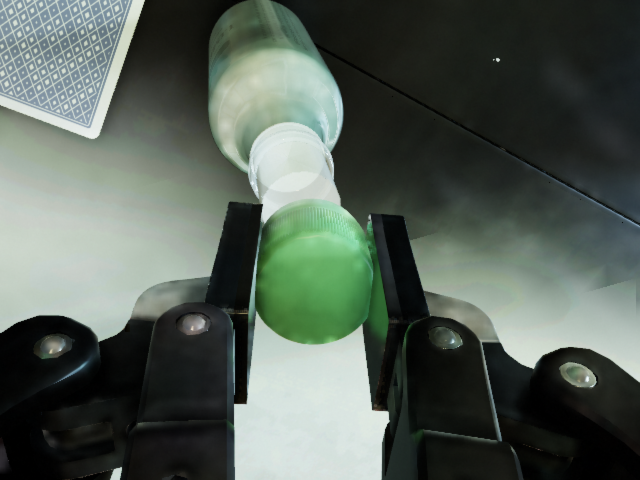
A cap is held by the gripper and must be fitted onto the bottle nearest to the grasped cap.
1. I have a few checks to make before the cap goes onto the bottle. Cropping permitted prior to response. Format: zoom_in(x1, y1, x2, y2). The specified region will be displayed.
zoom_in(190, 100, 460, 370)
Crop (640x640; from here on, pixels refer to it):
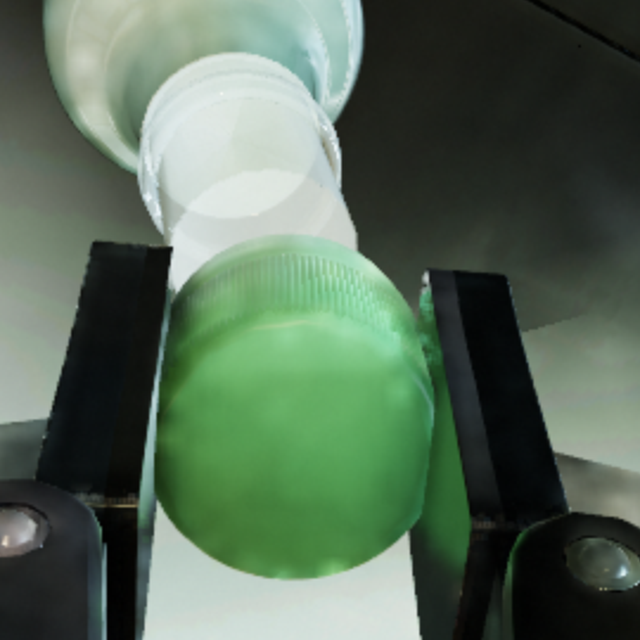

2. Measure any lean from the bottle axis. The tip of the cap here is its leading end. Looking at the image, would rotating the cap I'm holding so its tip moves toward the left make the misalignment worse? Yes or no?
No

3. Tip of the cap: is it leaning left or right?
Right.

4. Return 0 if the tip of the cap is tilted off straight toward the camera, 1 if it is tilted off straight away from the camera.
1

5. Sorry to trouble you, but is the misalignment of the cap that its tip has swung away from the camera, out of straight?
Yes

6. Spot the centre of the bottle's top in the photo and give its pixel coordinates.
(263, 256)

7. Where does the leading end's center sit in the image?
(288, 356)

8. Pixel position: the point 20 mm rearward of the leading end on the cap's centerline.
(293, 440)

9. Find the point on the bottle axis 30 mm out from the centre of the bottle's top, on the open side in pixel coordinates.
(303, 411)

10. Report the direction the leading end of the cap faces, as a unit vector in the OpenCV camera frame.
[-0.04, -0.34, 0.94]

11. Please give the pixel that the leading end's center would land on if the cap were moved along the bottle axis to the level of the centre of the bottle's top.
(262, 255)

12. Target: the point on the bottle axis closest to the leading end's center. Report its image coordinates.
(289, 356)

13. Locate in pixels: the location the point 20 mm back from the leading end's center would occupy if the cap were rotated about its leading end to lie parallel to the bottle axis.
(320, 480)
